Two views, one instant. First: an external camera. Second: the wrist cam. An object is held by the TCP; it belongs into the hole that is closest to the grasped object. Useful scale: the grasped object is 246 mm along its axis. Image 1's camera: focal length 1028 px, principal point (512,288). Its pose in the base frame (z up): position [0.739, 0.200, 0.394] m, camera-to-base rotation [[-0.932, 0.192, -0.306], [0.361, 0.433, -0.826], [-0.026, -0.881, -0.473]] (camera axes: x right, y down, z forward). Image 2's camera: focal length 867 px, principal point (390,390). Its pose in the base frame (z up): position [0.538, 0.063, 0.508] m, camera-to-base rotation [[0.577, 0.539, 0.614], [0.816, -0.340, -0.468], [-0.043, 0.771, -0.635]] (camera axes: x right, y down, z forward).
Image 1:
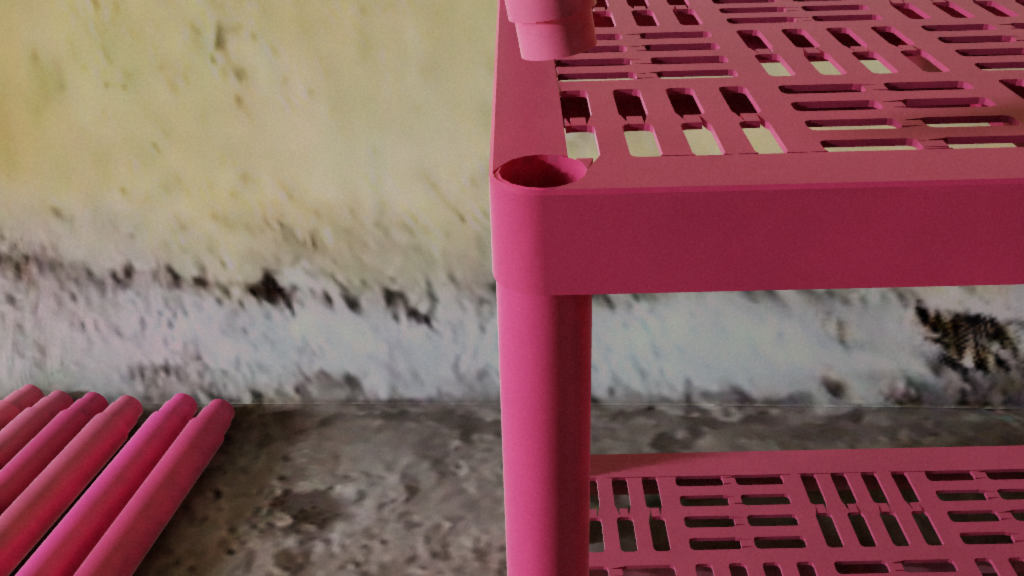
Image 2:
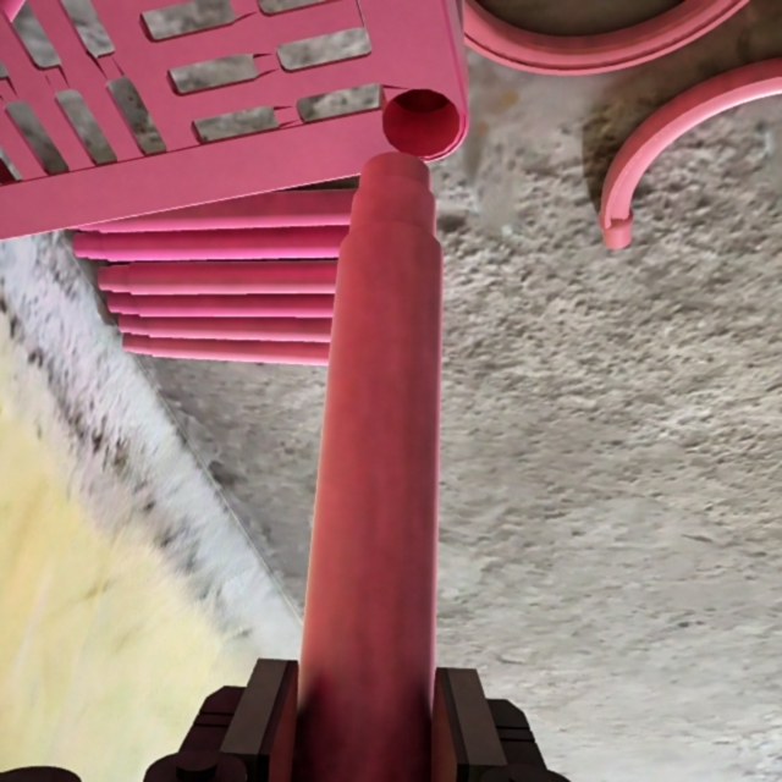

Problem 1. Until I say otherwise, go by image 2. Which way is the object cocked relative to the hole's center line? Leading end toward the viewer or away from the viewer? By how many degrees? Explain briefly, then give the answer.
Leading end at (396,178)
50 mm back along its center line: (386,346)
If it were straight, that would be at (386,322)
The difference has a component of 26.9 px away from the viewer
At about 3.15 px/mm, that's 26.9 / 3.15 = 8.5 mm
Its back end leans asin(8.5 / 50) = 10° that way, so its leading end points toward the viewer
So: 10° toward
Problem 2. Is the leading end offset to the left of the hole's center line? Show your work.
Leading end at (396,178), hole at (421,123)
Gap along the axis ≈ 28.5 mm
Pushed straight in, it lands at (400,113)
Its miss has a component of 21.4 px to the left
Scale that way ≈ 3.67 px/mm
Offset = 21.4 / 3.67 = 5.8 mm
So: Yes
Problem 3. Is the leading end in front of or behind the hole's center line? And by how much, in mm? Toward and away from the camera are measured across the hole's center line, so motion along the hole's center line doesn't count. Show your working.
Image 2: leading end at (396,178), hole at (421,123)
Image 1: leading end at (559,49), hole at (542,171)
Let g be the gap along the axis, d the offset away from image 2's camera, and s the offset to the right in image 2
s ≈ -5.8 mm
In image 2 it looks 13.2 mm out along the axis: 0.55 g + 0.84 d + 0.02 s = 13.2
In image 1 it looks 28.3 mm out along the axis: 0.93 g + 0.09 d - 0.36 s = 28.3
Solving: g = 28.5 mm, d = -2.8 mm
So: 2.8 mm in front
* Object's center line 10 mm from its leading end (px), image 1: (551,6)
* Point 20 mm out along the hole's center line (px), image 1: (541,91)
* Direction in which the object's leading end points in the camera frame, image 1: [0.19, 0.89, 0.42]
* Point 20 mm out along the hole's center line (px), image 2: (419,168)
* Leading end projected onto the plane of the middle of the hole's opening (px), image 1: (559,163)
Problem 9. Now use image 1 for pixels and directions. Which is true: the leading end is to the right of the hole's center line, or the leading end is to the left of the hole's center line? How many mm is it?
4.1 mm right
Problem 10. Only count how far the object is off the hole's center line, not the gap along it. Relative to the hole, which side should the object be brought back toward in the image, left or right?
Left
